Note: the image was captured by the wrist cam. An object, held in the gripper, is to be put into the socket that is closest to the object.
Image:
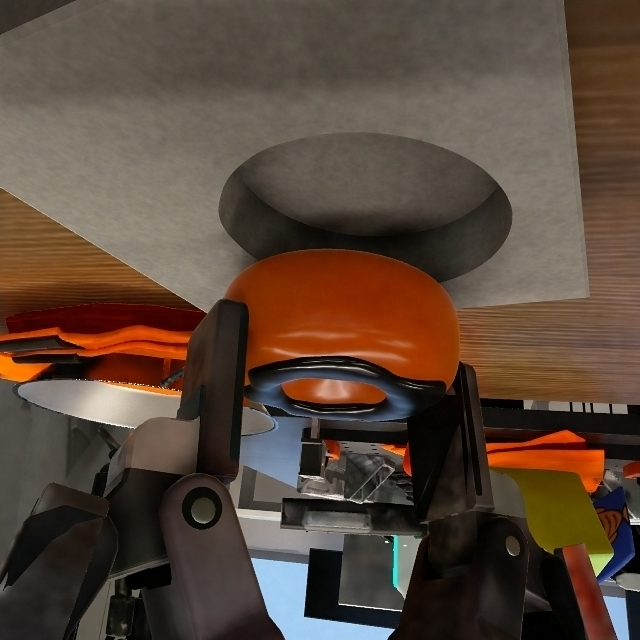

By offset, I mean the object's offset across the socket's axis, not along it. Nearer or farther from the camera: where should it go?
nearer

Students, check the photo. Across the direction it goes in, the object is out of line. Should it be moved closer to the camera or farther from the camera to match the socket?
Closer

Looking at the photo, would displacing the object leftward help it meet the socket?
No

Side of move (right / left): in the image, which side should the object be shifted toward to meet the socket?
Right

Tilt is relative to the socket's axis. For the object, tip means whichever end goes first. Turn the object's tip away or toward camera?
toward

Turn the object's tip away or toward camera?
toward

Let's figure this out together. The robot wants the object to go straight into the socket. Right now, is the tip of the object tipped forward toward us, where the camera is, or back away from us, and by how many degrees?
Back away from us, 1.7 degrees.
